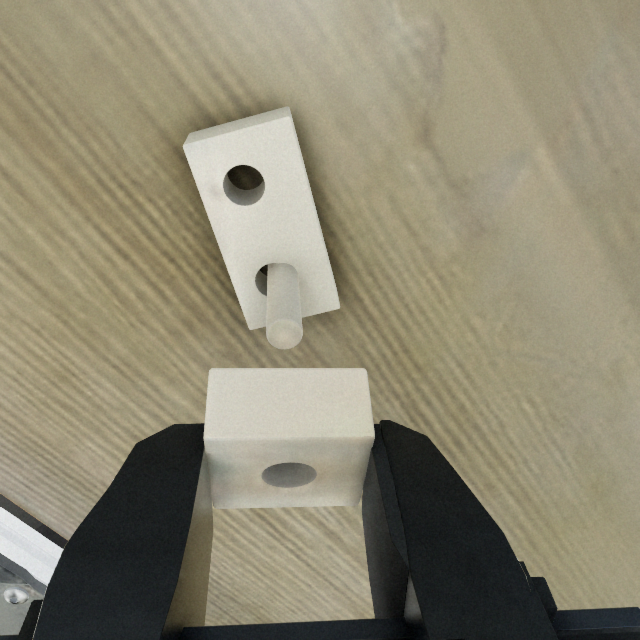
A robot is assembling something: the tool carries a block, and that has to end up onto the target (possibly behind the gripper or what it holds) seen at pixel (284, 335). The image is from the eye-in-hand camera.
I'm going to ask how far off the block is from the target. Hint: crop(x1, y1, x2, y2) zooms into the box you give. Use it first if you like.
crop(140, 250, 430, 540)
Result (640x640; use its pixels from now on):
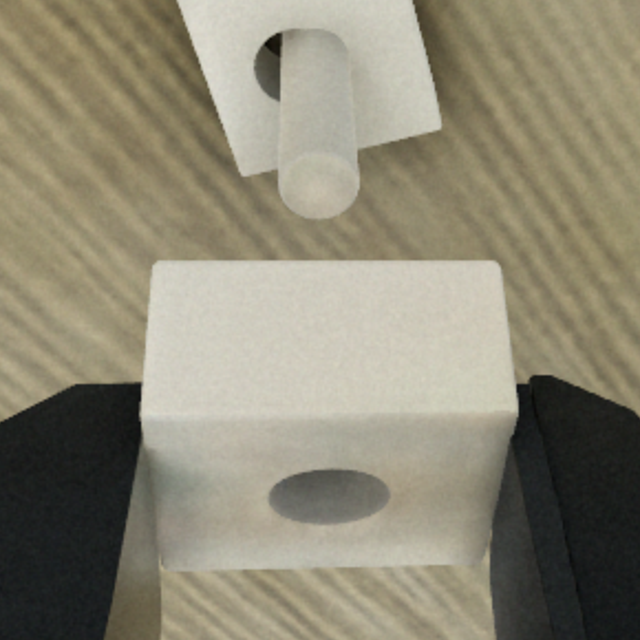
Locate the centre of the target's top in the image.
(319, 188)
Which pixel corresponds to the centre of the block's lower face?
(324, 348)
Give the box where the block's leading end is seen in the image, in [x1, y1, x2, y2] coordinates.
[148, 254, 505, 429]
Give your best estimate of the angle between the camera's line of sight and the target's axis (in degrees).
31
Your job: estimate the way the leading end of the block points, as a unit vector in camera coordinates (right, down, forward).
[-0.05, -0.76, 0.65]
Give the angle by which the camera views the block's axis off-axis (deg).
58
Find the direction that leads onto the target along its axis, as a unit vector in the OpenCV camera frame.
[-0.07, -0.49, 0.87]
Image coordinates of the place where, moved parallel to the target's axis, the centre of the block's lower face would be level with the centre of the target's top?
(319, 182)
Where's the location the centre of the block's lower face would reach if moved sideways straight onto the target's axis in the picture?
(324, 355)
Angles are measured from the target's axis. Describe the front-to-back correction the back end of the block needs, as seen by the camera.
Leaning toward the camera
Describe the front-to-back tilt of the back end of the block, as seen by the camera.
Leaning away from the camera
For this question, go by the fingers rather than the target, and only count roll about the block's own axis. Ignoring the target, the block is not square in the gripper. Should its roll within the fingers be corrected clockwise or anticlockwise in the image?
Anticlockwise
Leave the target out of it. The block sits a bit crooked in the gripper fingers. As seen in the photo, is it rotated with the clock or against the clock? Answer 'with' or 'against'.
with
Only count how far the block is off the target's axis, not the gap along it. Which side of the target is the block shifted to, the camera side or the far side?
The camera side, 0.8 mm.
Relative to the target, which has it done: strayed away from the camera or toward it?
toward
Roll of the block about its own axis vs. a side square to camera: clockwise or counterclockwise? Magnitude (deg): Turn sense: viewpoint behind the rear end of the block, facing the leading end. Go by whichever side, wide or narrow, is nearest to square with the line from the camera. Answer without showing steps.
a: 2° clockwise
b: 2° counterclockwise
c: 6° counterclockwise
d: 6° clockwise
a
